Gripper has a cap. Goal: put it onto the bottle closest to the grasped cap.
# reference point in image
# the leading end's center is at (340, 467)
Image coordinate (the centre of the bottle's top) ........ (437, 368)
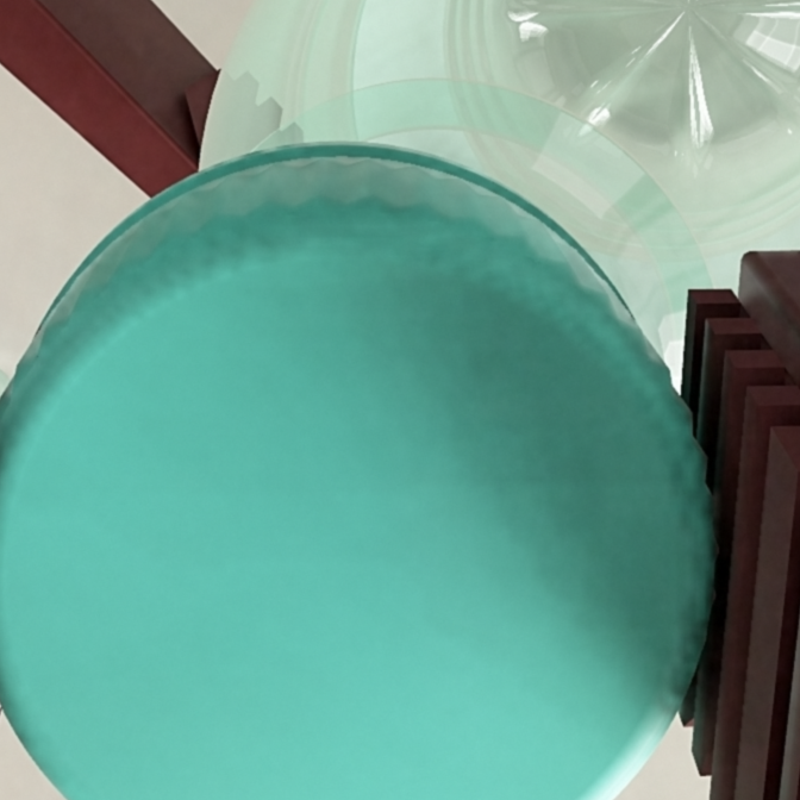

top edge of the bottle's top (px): (441, 80)
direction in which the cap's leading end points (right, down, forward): [-0.03, -0.30, 0.95]
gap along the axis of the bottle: 15 mm
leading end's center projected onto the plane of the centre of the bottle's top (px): (409, 374)
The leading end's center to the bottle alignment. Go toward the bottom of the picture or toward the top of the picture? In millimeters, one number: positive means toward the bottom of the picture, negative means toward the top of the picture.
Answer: 0
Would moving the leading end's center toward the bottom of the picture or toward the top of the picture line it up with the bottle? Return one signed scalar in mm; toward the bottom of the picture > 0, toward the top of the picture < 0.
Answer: 0
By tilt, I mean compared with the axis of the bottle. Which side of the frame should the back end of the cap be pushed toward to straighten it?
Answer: Left
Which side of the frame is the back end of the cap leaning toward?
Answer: Right
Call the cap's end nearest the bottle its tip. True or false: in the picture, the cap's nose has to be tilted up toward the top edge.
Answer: True
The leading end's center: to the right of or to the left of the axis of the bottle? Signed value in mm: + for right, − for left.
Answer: -2
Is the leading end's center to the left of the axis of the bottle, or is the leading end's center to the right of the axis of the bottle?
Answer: left
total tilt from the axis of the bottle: 17 deg
